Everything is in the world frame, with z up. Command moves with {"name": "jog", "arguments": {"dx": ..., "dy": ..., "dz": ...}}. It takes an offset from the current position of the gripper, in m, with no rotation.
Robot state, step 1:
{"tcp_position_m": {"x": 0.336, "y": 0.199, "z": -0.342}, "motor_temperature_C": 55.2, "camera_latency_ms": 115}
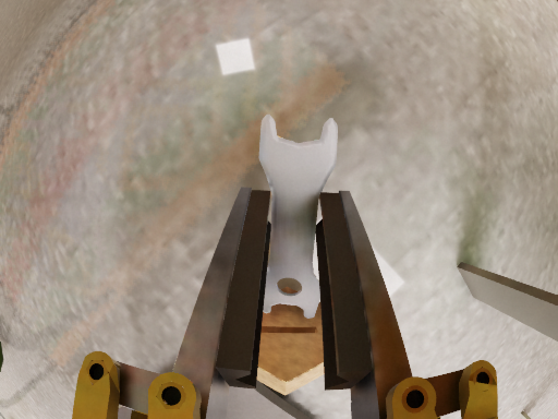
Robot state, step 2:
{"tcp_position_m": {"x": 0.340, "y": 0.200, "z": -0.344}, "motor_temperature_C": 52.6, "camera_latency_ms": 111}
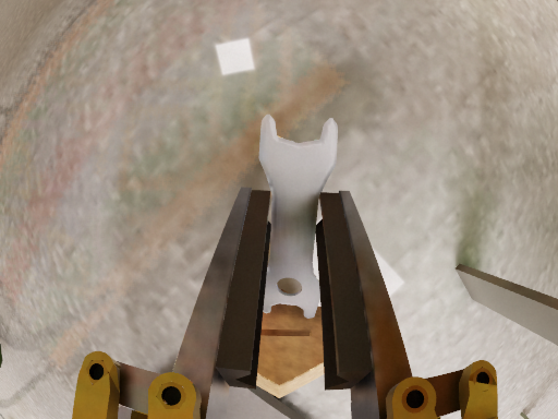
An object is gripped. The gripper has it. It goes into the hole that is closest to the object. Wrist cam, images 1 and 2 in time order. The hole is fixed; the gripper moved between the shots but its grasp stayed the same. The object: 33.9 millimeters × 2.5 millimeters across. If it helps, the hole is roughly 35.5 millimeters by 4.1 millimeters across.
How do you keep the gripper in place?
{"name": "jog", "arguments": {"dx": 0.000, "dy": 0.000, "dz": 0.000}}

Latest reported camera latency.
111 ms
